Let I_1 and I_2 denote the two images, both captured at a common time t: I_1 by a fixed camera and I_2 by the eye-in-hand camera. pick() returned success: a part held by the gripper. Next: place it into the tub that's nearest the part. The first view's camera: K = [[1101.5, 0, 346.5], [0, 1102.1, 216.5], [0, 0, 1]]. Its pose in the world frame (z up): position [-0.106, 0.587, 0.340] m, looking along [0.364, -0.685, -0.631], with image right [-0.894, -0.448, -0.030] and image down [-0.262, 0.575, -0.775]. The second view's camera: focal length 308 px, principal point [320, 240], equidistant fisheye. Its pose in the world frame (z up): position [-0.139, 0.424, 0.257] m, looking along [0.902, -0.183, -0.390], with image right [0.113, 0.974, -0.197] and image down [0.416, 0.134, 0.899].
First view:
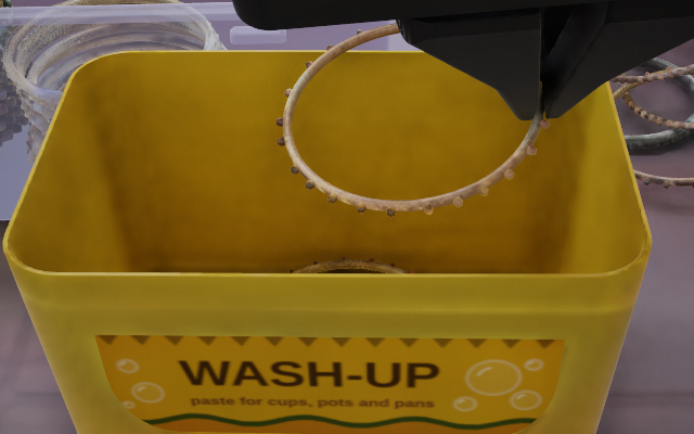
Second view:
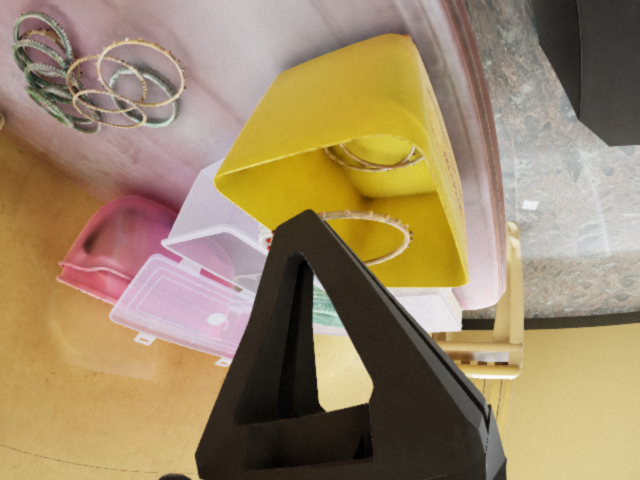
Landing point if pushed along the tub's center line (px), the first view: [411, 144]
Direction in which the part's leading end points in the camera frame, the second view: [-0.03, -0.92, 0.39]
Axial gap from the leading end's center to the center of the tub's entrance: 7.9 mm
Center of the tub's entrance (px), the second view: [365, 243]
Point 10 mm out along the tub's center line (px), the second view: [361, 264]
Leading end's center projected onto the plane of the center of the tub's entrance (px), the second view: [343, 225]

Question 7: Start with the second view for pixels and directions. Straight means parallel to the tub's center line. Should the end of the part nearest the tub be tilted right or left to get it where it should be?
right

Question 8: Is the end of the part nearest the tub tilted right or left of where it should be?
left
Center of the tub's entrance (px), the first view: [329, 150]
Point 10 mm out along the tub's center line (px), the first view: [327, 111]
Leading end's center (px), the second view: [340, 243]
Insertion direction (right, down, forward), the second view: [0.20, -0.90, 0.39]

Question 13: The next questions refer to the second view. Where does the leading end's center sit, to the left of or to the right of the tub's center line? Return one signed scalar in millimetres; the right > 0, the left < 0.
-10.5
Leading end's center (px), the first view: [411, 113]

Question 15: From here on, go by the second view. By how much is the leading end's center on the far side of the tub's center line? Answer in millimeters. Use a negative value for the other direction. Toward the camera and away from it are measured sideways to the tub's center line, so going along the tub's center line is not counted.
-14.4

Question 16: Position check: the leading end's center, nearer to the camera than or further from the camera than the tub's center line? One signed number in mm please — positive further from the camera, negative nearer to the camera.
-14.4

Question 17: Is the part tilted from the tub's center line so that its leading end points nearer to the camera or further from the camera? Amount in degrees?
1° nearer

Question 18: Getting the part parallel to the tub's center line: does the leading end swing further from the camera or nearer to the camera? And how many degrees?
1° further

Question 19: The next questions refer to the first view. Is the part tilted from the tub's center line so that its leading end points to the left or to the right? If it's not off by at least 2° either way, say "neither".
Right

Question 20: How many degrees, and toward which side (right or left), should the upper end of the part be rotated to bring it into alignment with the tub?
7° to the right
